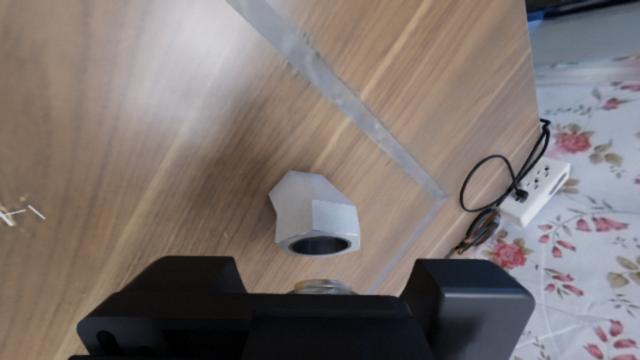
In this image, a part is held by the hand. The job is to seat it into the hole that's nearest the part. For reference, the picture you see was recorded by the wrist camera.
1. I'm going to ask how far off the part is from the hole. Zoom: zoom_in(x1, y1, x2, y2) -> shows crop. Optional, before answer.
zoom_in(260, 210, 380, 330)
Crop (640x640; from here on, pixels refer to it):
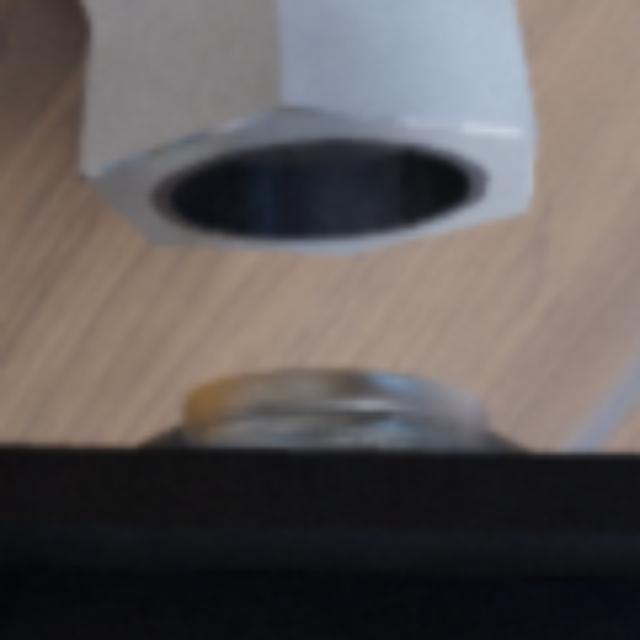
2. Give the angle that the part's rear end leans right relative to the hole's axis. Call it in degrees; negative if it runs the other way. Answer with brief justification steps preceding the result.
Leading end at (337, 406)
10 mm back along its center line: (336, 494)
If it were straight, that would be at (342, 494)
The difference has a component of 5.8 px left
At about 7.88 px/mm, that's 5.8 / 7.88 = 0.7 mm
Its rear end leans asin(0.7 / 10) = 4° that way, so its leading end points right
=> -4
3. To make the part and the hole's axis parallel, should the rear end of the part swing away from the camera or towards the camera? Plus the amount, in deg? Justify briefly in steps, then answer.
If it were straight, the part would be seen about 83° from end-on
It's seen about 78° from end-on
Its rear end leans 83 - 78 = 5° towards the camera, so its leading end points away from the camera
=> away, 5 degrees
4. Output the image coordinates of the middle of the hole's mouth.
(321, 197)
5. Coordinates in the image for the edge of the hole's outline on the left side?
(170, 205)
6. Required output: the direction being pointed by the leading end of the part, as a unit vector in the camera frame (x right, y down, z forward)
[0.03, -0.76, 0.65]
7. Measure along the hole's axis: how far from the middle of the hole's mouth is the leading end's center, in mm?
28.0 mm
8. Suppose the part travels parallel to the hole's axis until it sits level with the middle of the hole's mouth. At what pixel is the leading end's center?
(326, 193)
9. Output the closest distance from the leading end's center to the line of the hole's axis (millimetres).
2.1 mm
